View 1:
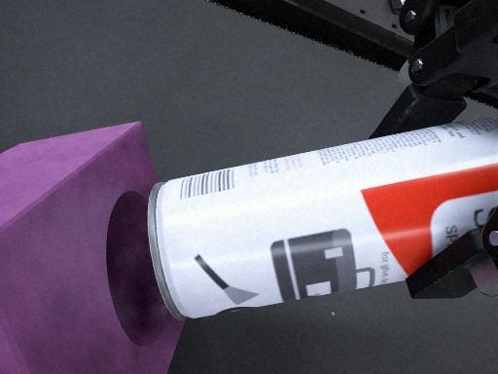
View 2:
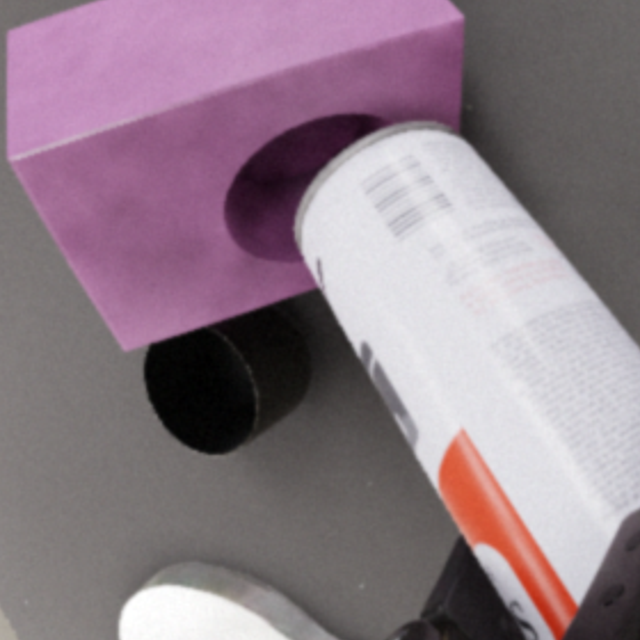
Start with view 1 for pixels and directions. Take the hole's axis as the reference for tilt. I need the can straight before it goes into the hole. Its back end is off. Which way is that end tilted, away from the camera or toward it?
Away from the camera.
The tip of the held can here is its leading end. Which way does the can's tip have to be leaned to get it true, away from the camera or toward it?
Away
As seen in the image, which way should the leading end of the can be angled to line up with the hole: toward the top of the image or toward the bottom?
top
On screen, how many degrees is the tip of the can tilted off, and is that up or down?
3°, down
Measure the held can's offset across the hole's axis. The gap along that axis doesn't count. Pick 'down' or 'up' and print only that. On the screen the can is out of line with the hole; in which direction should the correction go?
down
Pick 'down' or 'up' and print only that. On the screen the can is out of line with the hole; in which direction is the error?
up
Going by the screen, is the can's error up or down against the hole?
The error is up on the screen.
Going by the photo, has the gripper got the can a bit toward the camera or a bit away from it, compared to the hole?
A bit away from the camera, 14.3 mm.
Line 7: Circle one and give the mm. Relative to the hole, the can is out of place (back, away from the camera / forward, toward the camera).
Back, away from the camera, 14.3 mm
